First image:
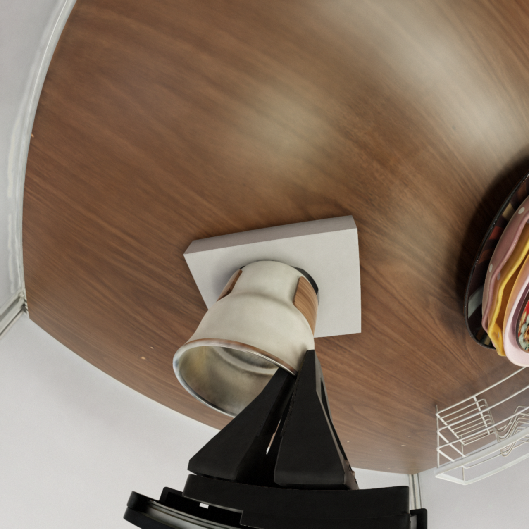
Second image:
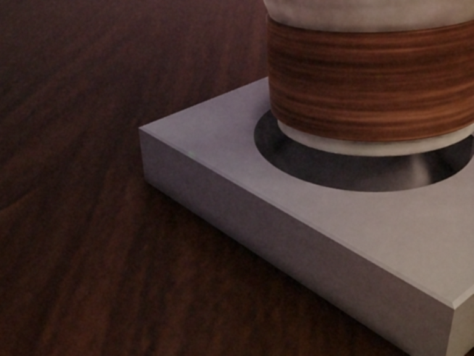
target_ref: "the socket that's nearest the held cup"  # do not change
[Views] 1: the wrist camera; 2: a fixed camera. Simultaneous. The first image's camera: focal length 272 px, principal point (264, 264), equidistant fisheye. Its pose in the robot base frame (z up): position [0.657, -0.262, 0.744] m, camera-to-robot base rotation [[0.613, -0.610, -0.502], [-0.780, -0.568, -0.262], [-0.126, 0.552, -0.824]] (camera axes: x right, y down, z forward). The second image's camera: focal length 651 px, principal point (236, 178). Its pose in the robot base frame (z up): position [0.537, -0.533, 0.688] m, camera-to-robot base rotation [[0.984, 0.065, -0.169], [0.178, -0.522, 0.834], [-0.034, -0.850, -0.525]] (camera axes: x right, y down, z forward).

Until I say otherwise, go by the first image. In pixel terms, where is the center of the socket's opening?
(272, 298)

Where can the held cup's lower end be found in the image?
(272, 296)

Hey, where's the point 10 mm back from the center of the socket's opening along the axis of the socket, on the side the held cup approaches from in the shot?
(271, 307)

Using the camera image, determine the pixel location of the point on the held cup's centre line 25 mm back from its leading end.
(264, 319)

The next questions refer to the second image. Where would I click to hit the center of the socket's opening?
(361, 133)

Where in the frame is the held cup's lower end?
(374, 119)

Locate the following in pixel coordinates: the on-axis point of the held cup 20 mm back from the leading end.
(375, 60)

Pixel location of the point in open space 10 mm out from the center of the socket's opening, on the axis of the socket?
(363, 105)

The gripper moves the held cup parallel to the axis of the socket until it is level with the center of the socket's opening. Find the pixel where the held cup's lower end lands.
(373, 130)

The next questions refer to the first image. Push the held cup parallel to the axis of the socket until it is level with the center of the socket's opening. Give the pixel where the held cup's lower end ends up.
(273, 293)

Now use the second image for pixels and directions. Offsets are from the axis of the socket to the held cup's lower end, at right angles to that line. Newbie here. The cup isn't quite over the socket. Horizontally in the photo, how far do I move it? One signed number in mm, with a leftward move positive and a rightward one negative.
+3.9 mm

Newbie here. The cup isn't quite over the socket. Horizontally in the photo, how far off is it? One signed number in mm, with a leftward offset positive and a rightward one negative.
-3.9 mm

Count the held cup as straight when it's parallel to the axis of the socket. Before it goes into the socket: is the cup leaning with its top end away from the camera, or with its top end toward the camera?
away

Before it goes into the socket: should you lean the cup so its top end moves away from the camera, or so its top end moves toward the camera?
toward

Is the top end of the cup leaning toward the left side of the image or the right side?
Left side

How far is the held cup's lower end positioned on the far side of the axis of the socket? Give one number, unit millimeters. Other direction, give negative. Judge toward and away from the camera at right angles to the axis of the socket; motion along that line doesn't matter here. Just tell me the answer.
2.9

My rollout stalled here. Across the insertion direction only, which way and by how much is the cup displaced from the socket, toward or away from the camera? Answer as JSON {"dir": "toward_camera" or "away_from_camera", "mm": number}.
{"dir": "away_from_camera", "mm": 2.9}
